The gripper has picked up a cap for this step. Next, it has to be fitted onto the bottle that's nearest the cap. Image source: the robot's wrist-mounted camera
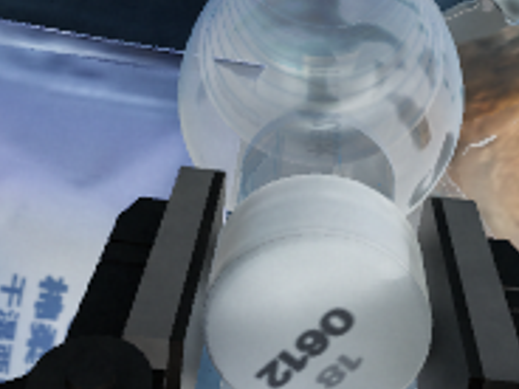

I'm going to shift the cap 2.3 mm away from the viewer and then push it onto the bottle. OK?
No. That move goes the wrong way. Move the cap 2.3 mm toward the viewer. Then slide it straight on.
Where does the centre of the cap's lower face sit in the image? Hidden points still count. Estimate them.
(317, 259)
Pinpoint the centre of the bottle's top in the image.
(315, 234)
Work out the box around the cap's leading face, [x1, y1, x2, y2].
[216, 170, 420, 341]
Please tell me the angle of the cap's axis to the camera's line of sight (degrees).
37°
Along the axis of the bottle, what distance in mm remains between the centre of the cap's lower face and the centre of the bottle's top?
2.7 mm
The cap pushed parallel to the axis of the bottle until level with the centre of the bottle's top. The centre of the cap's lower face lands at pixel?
(317, 247)
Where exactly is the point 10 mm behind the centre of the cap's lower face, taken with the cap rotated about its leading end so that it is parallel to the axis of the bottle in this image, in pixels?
(316, 305)
